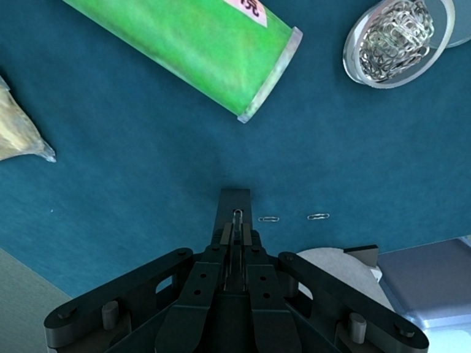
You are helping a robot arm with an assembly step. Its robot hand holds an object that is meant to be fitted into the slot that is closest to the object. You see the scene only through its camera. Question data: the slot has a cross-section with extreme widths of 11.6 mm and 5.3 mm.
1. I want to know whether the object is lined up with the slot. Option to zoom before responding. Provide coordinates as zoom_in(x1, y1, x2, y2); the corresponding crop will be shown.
zoom_in(180, 190, 280, 290)
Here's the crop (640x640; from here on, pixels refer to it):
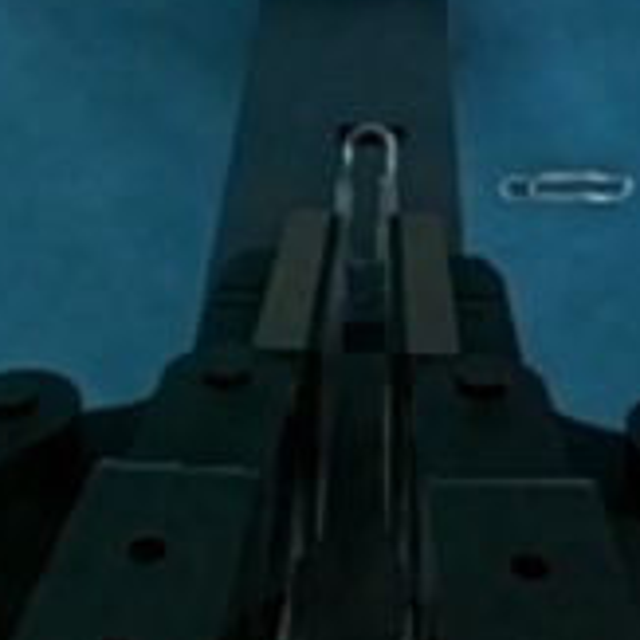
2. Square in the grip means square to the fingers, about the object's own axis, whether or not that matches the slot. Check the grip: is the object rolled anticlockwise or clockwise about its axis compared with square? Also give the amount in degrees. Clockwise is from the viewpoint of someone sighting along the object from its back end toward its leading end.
Anticlockwise, 5°
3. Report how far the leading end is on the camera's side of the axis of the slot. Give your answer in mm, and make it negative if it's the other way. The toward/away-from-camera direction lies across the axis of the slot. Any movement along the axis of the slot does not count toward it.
-1.6
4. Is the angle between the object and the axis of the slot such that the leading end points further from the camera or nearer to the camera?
Nearer
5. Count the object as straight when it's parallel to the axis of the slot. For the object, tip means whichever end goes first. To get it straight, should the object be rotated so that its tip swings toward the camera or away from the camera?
Away from the camera
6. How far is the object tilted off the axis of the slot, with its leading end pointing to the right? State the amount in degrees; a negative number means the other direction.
-1
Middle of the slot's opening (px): (363, 336)
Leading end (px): (364, 305)
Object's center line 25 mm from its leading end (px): (367, 146)
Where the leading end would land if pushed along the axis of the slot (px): (364, 327)
